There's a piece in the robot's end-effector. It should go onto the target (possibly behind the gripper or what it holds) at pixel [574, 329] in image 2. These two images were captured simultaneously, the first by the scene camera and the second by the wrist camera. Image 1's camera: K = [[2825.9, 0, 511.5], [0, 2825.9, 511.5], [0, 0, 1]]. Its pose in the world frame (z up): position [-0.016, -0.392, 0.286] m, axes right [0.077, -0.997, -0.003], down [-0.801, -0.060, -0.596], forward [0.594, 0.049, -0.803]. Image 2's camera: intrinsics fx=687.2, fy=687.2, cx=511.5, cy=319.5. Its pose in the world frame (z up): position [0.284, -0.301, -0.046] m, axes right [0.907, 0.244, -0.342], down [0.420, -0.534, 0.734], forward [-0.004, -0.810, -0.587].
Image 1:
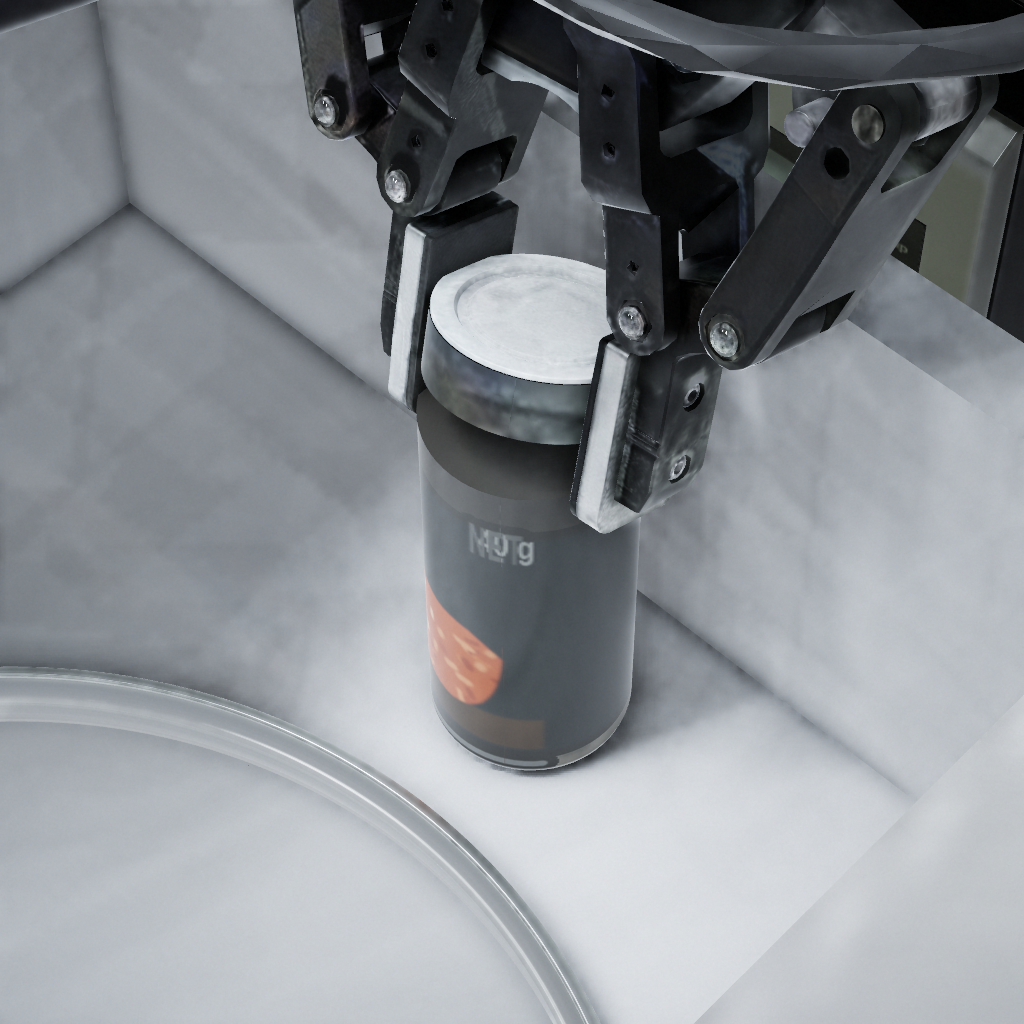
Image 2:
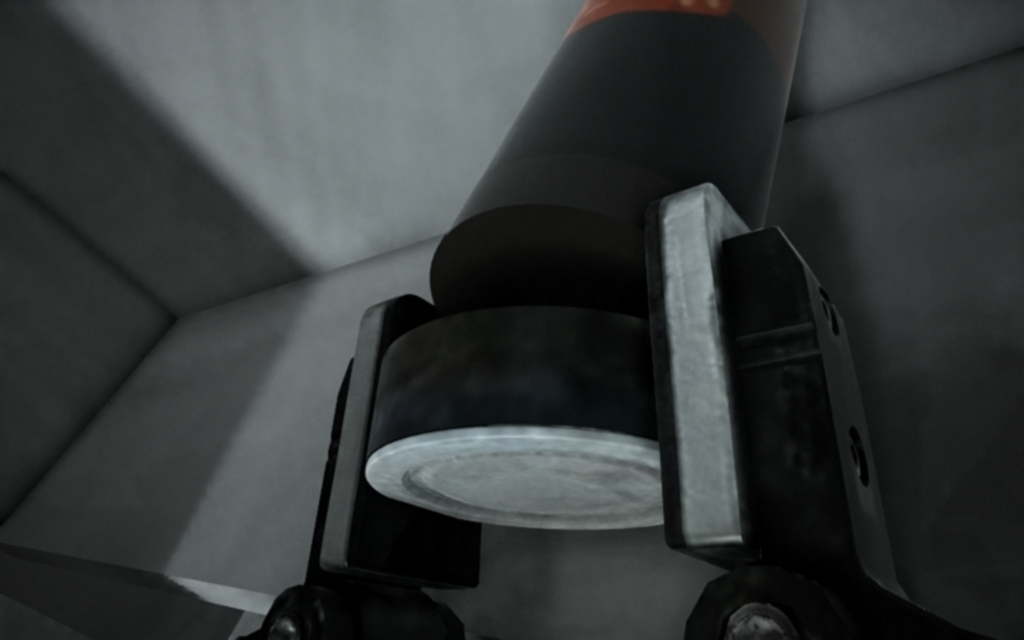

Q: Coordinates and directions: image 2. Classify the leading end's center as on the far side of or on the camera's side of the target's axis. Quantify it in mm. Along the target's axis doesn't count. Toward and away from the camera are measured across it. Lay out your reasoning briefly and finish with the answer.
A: Image 2: leading end at (549, 386), target at (574, 329)
Image 1: leading end at (537, 378), target at (531, 408)
Let g be the gap along the axis, d the offset away from image 2's camera, and s the offset to the right in image 2
s ≈ -0.3 mm
In image 2 it looks 7.5 mm out along the axis: 0.8 g + 0.61 d = 7.5
In image 1 it looks 1.0 mm across the axis (right is positive): 1.0 d - 0.03 s = 1.0
Solving: g = 8.6 mm, d = 1.0 mm
Answer: far side, 1.0 mm
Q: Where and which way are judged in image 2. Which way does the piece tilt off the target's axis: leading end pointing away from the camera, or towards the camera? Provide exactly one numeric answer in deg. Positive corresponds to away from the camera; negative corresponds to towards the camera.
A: -9
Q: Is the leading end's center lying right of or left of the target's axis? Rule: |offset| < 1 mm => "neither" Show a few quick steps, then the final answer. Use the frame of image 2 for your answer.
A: Leading end at (549, 386), target at (574, 329)
Gap along the axis ≈ 8.7 mm
Pushed straight on, it lands at (570, 332)
Its miss has a component of 2.2 px left
Scale that way ≈ 7.88 px/mm
Offset = 2.2 / 7.88 = 0.3 mm
Answer: neither
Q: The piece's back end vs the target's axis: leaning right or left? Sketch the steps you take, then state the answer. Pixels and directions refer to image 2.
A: Leading end at (549, 386)
10 mm back along its center line: (546, 467)
If it were straight, that would be at (521, 456)
The difference has a component of 27.3 px right
At about 8.9 px/mm, that's 27.3 / 8.9 = 3.1 mm
Its back end leans asin(3.1 / 10) = 18° that way, so its leading end points left
Answer: right
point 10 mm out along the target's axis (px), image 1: (531, 372)
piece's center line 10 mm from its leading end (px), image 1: (545, 328)
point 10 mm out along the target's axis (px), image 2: (549, 391)
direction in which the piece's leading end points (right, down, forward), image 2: [0.06, -0.89, 0.46]
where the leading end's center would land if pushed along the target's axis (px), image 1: (537, 409)
